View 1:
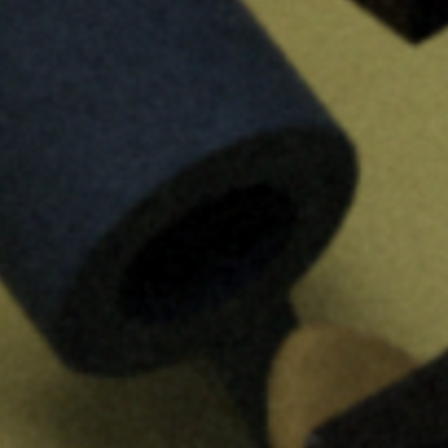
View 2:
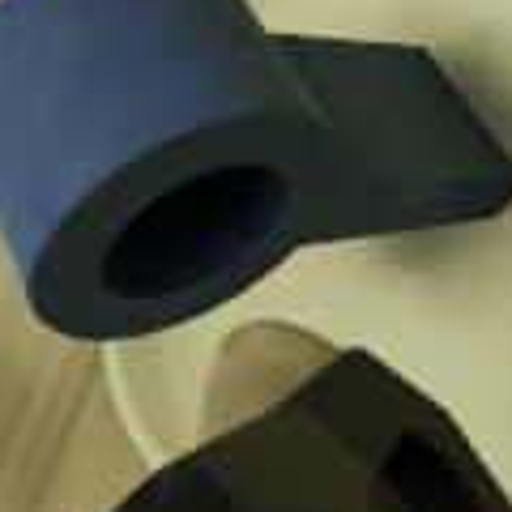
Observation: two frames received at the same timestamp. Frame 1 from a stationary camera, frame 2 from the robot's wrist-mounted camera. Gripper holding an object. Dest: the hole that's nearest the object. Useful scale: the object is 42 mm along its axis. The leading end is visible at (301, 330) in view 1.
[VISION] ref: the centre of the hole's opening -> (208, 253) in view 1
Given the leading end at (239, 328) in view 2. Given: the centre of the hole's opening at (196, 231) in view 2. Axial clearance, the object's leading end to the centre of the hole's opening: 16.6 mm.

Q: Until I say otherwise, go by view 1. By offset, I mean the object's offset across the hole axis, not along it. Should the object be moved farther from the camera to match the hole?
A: Yes
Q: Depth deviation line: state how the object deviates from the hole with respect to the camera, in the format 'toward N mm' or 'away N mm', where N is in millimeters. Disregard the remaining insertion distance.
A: toward 3.4 mm
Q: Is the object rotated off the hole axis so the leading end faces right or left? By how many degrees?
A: right, 4.6°
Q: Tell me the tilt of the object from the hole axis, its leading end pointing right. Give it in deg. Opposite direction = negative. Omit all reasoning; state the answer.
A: 4.6
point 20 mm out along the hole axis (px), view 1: (304, 379)
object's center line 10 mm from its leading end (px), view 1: (344, 399)
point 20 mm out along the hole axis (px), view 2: (267, 363)
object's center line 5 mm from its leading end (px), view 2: (258, 366)
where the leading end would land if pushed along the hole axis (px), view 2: (180, 218)
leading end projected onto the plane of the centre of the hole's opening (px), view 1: (221, 226)
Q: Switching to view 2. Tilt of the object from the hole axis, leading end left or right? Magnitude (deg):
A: right, 1.7°
